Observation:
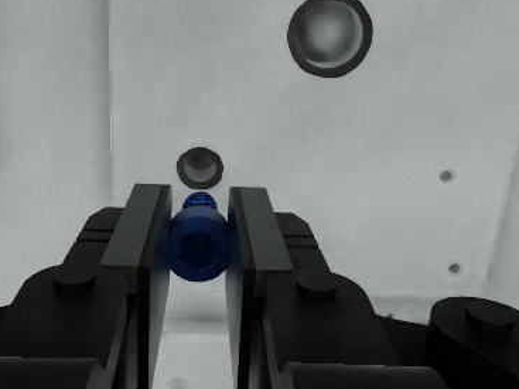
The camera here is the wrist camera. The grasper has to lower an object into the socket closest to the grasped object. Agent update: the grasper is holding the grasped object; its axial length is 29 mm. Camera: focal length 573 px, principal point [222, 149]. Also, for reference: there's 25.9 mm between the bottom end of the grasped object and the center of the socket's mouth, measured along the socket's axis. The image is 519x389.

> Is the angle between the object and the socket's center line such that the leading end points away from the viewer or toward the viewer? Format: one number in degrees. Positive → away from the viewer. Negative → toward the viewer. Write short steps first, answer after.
Leading end at [200, 208]
20 mm back along its center line: [199, 235]
If it were straight, that would be at [198, 251]
The difference has a component of 15.5 px toward the viewer
At about 4.49 px/mm, that's 15.5 / 4.49 = 3.5 mm
Its back end leans asin(3.5 / 20) = 10° that way, so its leading end points away from the viewer
Final answer: 10
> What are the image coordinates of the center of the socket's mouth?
[200, 168]
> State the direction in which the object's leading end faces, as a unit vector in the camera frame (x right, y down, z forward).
[-0.03, -0.16, 0.99]
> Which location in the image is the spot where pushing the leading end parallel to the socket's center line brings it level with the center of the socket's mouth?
[201, 168]
